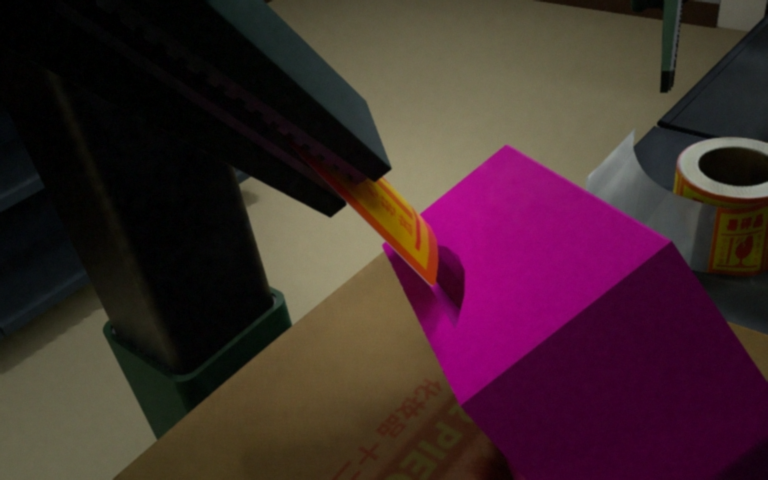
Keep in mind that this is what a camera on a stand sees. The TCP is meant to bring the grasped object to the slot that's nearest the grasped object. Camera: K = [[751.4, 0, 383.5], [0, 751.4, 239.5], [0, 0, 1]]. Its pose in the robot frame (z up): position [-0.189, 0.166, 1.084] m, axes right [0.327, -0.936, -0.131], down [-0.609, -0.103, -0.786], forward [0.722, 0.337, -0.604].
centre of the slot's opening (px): (442, 268)
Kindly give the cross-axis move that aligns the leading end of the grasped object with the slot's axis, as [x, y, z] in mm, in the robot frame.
[-8.0, -4.7, 3.0]
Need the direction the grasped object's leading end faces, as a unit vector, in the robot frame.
[0.08, -0.56, -0.82]
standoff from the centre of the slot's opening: 6.1 mm
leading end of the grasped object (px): (419, 237)
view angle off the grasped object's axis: 66.9°
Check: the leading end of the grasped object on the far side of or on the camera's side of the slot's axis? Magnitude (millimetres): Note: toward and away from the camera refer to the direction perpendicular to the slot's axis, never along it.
9.7 mm to the far side
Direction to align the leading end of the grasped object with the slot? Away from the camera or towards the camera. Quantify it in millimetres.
9.7 mm towards
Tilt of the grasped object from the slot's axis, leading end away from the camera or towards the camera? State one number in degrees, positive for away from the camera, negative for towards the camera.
2.4
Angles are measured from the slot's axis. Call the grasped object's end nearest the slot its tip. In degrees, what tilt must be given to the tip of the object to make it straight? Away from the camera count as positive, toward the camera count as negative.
-2.4°
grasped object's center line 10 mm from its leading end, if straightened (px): (394, 206)
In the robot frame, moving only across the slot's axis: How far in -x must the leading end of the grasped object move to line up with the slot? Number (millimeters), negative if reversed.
8.0
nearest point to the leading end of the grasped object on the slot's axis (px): (427, 249)
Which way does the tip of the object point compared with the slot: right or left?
Right
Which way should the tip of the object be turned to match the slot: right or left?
Left
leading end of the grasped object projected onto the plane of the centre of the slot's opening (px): (434, 254)
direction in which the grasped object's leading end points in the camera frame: [0.66, 0.66, 0.36]
